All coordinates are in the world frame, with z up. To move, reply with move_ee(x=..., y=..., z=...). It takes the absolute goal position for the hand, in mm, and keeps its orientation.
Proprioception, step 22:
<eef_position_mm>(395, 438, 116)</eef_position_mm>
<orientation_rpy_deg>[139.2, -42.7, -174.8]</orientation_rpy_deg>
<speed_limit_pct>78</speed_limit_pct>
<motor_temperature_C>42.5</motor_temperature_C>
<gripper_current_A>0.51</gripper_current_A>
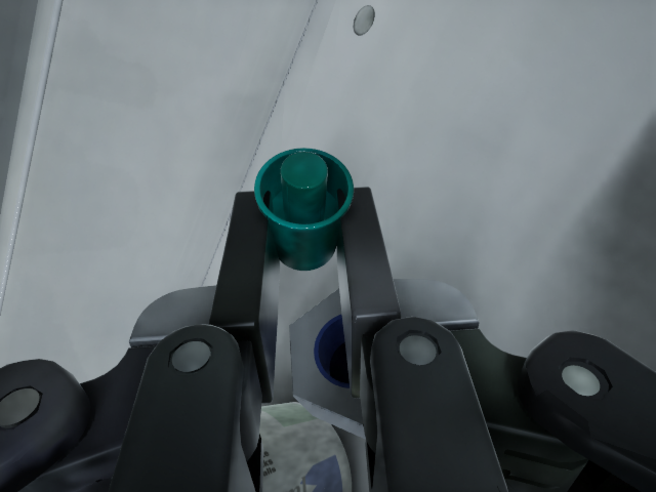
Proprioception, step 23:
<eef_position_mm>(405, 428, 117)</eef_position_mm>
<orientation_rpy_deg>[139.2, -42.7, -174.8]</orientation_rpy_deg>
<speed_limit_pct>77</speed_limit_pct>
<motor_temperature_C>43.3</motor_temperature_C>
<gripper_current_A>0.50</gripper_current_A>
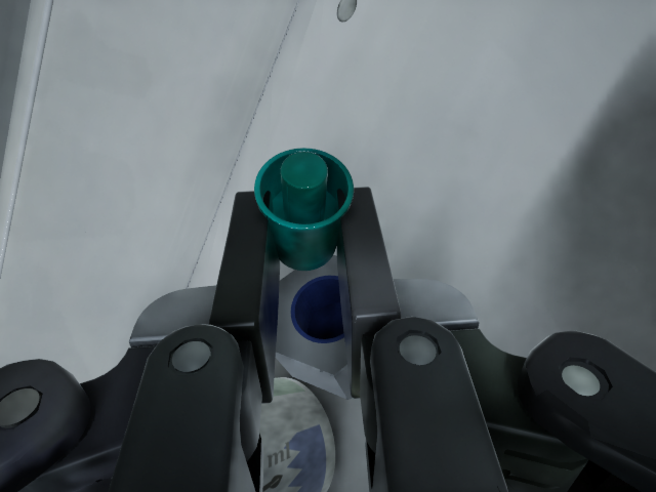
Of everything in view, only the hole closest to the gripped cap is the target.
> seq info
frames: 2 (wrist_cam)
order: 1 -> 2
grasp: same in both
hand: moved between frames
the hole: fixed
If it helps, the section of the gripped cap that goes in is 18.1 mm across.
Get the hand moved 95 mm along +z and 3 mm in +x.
move_ee(x=408, y=428, z=212)
